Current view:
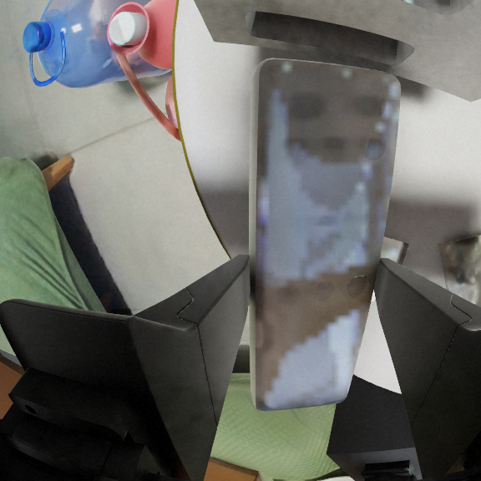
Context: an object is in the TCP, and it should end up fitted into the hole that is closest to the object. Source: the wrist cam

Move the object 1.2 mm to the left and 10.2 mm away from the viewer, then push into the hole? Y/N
No. That move goes the wrong way. Swing the object's tail end 6° to the left and 13° toward the viewer, pivoting on its leading end. Roll it 11° anticlockwise, as seen from its tail end. Shift the object 1.2 mm to the left and 10.2 mm toward the viewer. Then guide it straight in.

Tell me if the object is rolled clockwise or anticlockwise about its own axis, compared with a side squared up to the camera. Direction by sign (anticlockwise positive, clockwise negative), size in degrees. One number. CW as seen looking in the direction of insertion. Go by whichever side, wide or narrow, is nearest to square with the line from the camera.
-18

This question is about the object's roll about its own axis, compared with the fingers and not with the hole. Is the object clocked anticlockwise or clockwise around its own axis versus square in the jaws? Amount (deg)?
clockwise, 11°

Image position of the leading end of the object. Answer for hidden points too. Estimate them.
(328, 65)

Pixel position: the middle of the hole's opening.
(328, 37)

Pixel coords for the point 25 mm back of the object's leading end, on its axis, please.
(324, 147)

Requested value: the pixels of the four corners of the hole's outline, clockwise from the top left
(242, 9), (419, 47), (397, 67), (248, 36)

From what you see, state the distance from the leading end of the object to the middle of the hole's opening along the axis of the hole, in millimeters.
4.4 mm

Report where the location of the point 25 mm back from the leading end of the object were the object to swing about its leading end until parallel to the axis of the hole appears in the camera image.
(315, 145)

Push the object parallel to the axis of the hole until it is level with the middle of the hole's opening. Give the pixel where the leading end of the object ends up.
(330, 52)

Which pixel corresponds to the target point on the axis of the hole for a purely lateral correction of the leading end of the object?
(326, 50)

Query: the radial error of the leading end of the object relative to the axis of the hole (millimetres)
10.3 mm
